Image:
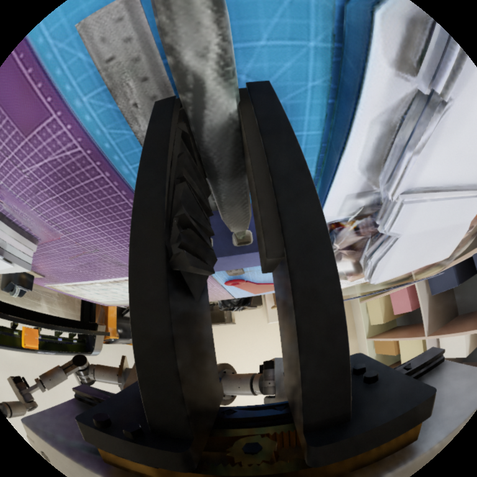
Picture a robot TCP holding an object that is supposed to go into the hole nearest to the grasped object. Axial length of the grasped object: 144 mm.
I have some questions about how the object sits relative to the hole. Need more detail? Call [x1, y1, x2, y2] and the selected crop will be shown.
[180, 180, 280, 280]
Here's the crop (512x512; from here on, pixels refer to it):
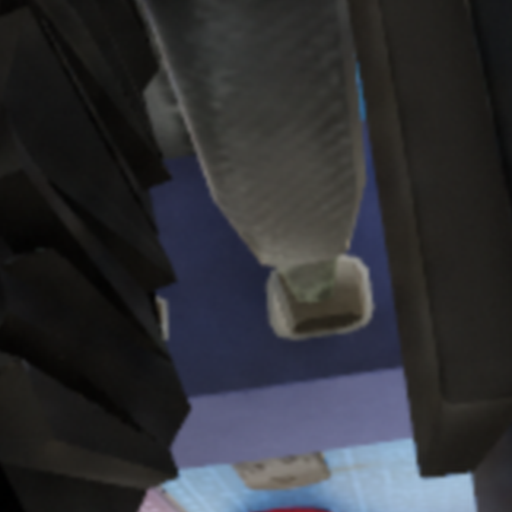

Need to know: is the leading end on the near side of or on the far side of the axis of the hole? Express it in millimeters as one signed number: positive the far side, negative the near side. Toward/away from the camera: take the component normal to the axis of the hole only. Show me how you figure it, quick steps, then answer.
Leading end at (315, 298), hole at (319, 296)
Gap along the axis ≈ 16.7 mm
Pushed straight in, it lands at (330, 352)
Its miss has a component of 56.9 px to the near side
Scale that way ≈ 6.91 px/mm
Offset = 56.9 / 6.91 = 8.2 mm
Final answer: -8.2

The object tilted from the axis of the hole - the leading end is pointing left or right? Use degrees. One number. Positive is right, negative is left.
-1
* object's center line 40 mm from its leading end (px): (270, 99)
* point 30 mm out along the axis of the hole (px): (286, 179)
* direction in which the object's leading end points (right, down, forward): [0.11, 0.41, 0.91]
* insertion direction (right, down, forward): [0.13, 0.42, 0.90]
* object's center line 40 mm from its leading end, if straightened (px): (257, 94)
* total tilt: 2°
